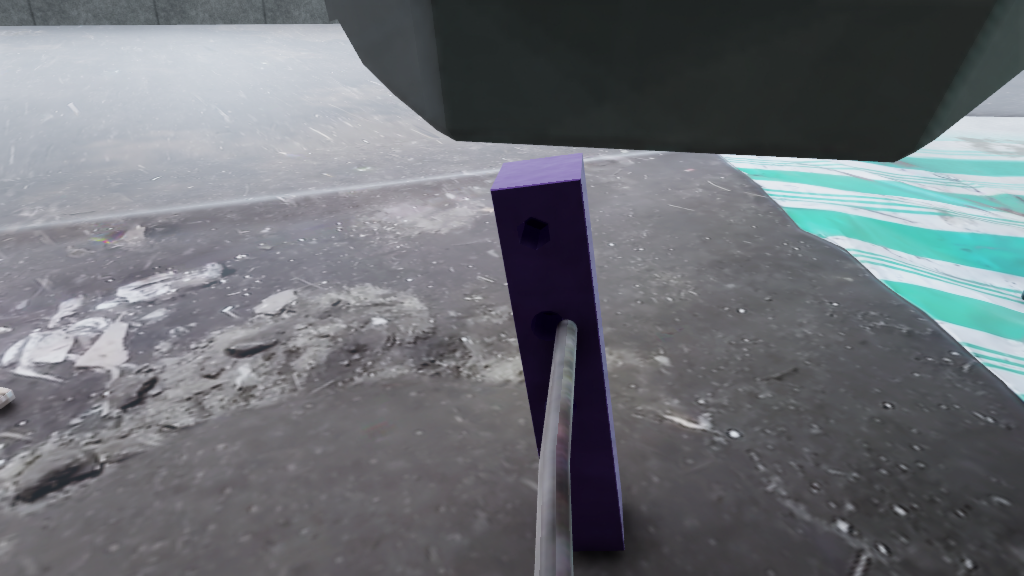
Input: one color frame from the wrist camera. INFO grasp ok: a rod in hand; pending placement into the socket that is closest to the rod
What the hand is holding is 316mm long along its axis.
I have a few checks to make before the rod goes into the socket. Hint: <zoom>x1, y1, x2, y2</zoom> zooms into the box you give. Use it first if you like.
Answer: <zoom>530, 260, 660, 390</zoom>
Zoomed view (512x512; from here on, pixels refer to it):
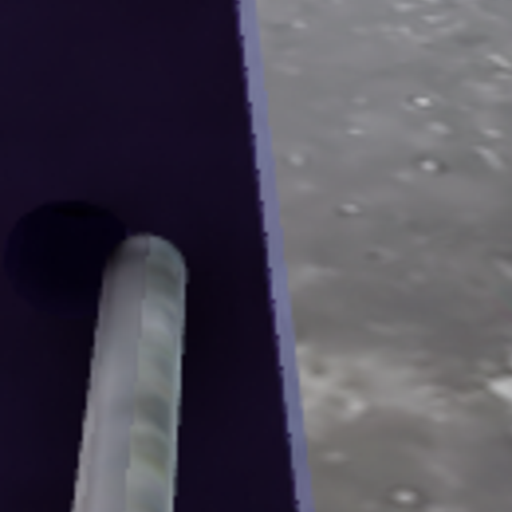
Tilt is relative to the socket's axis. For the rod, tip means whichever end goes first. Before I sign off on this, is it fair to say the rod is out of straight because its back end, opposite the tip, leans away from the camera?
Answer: No
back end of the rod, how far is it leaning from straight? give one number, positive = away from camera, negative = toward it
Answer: -4°
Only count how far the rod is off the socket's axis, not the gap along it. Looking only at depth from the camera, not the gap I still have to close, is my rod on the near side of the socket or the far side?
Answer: It's on the near side.
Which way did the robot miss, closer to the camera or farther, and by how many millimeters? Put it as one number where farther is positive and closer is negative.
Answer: -1 mm
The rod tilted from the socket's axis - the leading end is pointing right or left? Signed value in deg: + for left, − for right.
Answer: 0
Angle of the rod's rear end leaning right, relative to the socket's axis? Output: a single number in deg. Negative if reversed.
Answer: 0
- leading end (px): (145, 261)
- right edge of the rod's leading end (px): (183, 265)
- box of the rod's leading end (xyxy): [108, 227, 182, 295]
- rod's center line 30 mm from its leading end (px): (136, 422)
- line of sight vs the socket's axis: 30°
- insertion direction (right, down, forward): [0.12, -0.44, 0.89]
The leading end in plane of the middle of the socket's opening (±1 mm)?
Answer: yes
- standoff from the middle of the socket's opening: 0.0 cm
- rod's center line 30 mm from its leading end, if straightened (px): (131, 444)
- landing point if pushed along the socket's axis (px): (145, 259)
